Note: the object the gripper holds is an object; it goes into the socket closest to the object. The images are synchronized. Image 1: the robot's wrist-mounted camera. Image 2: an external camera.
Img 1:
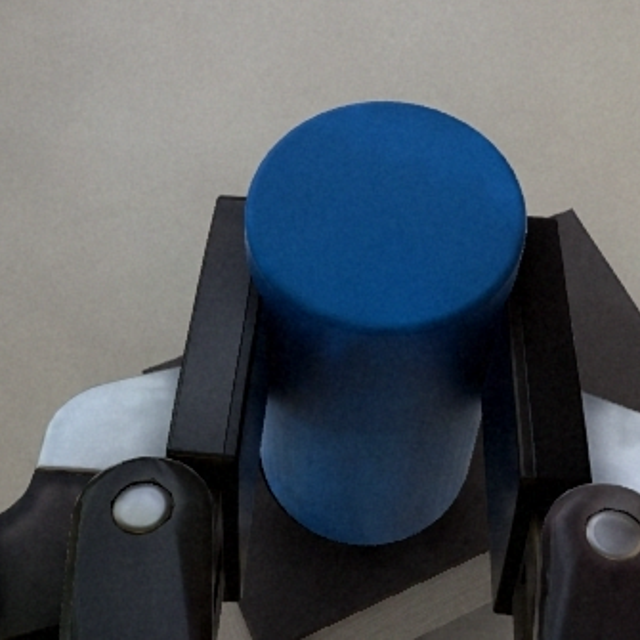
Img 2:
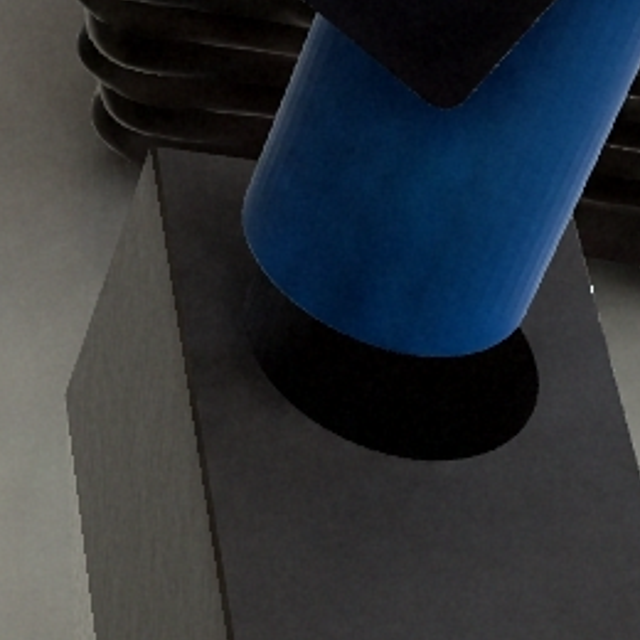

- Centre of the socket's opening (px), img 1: x=361, y=442
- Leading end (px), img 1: x=365, y=444
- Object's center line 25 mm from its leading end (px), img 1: x=372, y=362
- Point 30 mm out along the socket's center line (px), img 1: x=386, y=350
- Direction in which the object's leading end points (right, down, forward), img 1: [-0.02, 0.62, 0.78]
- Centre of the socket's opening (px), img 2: x=392, y=345
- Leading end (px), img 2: x=383, y=258
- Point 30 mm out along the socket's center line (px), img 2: x=491, y=110
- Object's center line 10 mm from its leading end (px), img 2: x=418, y=176
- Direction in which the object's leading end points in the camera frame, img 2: [-0.32, 0.72, 0.61]
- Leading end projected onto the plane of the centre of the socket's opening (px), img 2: x=355, y=326
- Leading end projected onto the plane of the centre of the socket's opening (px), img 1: x=358, y=468
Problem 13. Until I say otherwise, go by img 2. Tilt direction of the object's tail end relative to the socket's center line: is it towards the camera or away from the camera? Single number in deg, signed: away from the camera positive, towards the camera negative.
+4
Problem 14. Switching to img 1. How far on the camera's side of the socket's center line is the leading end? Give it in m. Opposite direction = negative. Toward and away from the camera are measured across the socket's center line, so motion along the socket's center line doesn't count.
+0.0039
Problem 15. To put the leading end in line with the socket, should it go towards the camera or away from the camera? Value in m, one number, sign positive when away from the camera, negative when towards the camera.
+0.0039
